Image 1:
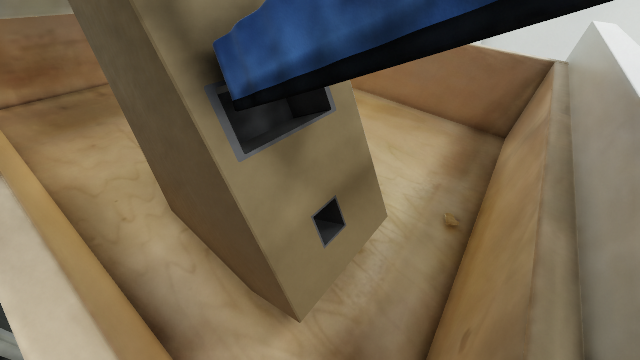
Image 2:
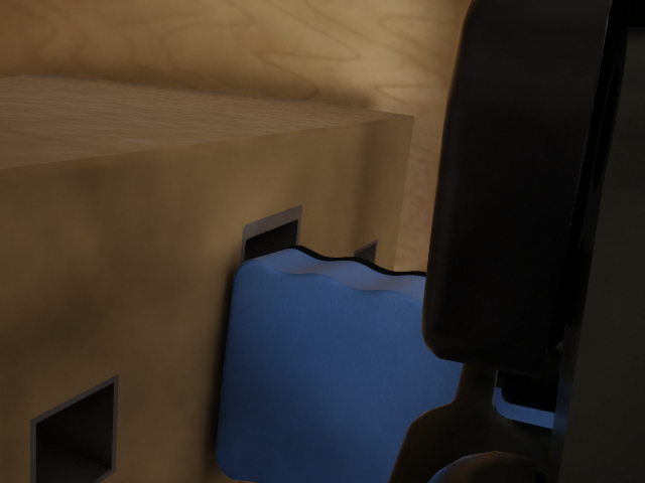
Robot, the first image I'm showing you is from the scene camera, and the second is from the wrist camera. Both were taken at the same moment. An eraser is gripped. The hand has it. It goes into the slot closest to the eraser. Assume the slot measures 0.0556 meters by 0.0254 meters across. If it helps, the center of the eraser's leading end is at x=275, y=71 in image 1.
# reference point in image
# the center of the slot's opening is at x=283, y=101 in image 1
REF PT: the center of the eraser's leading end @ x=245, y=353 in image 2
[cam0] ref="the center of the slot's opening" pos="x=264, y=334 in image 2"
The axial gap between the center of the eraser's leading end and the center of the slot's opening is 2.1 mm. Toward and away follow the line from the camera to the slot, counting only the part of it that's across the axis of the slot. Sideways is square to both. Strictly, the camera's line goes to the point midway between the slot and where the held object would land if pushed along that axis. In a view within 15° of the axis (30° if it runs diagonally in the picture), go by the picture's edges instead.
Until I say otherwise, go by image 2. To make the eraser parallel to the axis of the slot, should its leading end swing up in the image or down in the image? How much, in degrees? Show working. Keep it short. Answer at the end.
Leading end at x=245, y=353
30 mm back along its center line: x=363, y=388
If it were straight, that would be at x=362, y=390
The difference has a component of 2.6 px up in the image
At about 4.63 px/mm, that's 2.6 / 4.63 = 0.6 mm
Its back end leans asin(0.6 / 30) = 1° that way, so its leading end points down in the image
=> 1° up
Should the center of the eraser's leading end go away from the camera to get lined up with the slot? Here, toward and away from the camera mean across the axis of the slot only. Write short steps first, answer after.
Image 2: leading end at x=245, y=353, slot at x=264, y=334
Image 1: leading end at x=275, y=71, slot at x=283, y=101
Let g be the gap along the axis, d the offset away from image 2's camera, and s the offset downward in image 2
s ≈ 5.8 mm
In image 2 it looks -2.8 mm out along the axis: 0.9 g + 0.44 d - 0.01 s = -2.8
In image 1 it looks -12.0 mm across the axis (down is positive): 0.92 d - 0.4 s = -12.0
Solving: g = 2.1 mm, d = -10.5 mm
=> Yes
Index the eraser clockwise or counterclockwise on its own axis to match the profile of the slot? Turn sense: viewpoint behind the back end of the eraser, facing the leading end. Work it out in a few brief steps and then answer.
Across its leading end, its midline runs from x=235, y=447 to x=256, y=255
Matched to the slot, that would run from x=239, y=444 to x=252, y=256
So it's rolled about 5° clockwise
=> Counterclockwise
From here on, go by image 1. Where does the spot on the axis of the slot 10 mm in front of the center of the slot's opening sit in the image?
x=298, y=96
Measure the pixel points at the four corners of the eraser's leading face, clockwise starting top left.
x=210, y=46, x=307, y=38, x=320, y=88, x=234, y=112
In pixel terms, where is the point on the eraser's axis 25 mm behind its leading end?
x=318, y=52
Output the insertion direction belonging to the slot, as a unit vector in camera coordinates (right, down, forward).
[-0.70, -0.03, 0.71]
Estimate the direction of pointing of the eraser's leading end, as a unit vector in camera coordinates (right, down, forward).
[-0.72, -0.04, 0.70]
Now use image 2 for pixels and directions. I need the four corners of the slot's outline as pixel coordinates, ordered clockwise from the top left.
x=245, y=237, x=298, y=218, x=279, y=412, x=228, y=454
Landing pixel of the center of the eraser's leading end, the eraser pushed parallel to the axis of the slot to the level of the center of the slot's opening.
x=238, y=351
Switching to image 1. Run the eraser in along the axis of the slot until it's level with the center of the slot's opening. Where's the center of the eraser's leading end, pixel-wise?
x=272, y=72
